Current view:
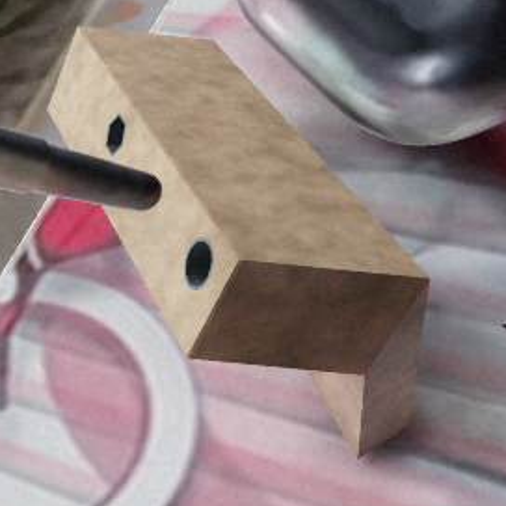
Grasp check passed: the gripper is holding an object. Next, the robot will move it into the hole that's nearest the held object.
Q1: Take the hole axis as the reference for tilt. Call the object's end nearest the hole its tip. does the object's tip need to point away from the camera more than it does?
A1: no
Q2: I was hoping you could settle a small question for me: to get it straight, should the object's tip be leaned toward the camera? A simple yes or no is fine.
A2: Yes
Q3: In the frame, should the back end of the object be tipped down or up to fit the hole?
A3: down
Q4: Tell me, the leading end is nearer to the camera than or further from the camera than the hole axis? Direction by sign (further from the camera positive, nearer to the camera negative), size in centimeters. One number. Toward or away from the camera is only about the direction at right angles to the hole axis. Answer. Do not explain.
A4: -0.2
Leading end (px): [150, 193]
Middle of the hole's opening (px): [198, 263]
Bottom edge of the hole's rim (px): [194, 286]
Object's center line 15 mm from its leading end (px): [81, 177]
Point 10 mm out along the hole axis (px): [141, 258]
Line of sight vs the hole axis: 61°
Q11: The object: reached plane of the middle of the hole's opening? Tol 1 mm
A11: No
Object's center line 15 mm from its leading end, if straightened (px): [63, 185]
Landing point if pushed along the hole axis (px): [214, 200]
